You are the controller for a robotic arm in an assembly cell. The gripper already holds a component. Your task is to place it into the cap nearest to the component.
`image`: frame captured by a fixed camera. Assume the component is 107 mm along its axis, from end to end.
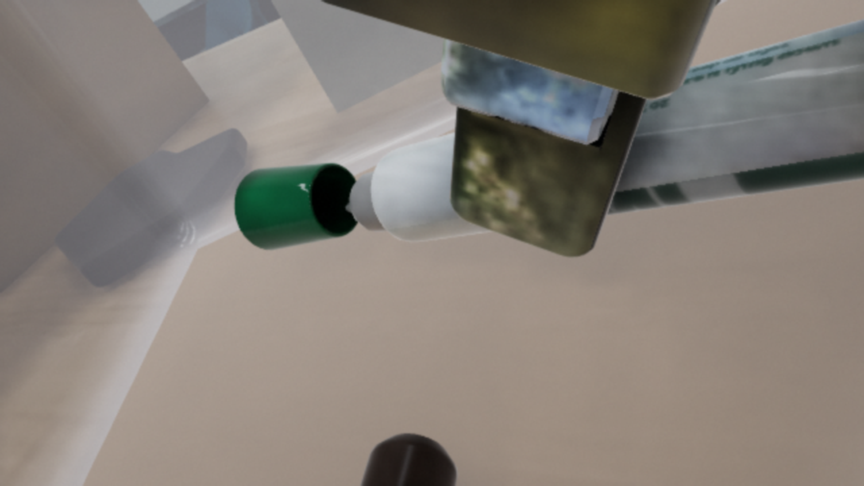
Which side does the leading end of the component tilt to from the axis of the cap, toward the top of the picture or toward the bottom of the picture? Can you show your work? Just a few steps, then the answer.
Leading end at (347, 208)
50 mm back along its center line: (567, 162)
If it were straight, that would be at (577, 179)
The difference has a component of 18.5 px toward the top of the picture
At about 6.55 px/mm, that's 18.5 / 6.55 = 2.8 mm
Its rear end leans asin(2.8 / 50) = 3° that way, so its leading end points toward the bottom of the picture
=> down

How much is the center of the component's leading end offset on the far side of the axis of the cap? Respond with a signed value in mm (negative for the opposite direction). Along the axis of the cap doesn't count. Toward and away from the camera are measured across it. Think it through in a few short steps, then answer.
Leading end at (347, 208), cap at (336, 199)
Gap along the axis ≈ 1.3 mm
Pushed straight in, it lands at (342, 208)
Its miss has a component of 4.5 px to the far side
Scale that way ≈ 3.53 px/mm
Offset = 4.5 / 3.53 = 1.3 mm
=> 1.3

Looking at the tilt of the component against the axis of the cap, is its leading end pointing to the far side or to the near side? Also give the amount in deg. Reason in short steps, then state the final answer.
Leading end at (347, 208)
50 mm back along its center line: (567, 162)
If it were straight, that would be at (577, 179)
The difference has a component of 6.7 px to the near side
At about 2.78 px/mm, that's 6.7 / 2.78 = 2.4 mm
Its rear end leans asin(2.4 / 50) = 3° that way, so its leading end points to the far side
=> far side, 3°
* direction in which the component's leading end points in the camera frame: [-0.75, 0.10, 0.65]
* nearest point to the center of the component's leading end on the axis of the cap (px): (341, 199)
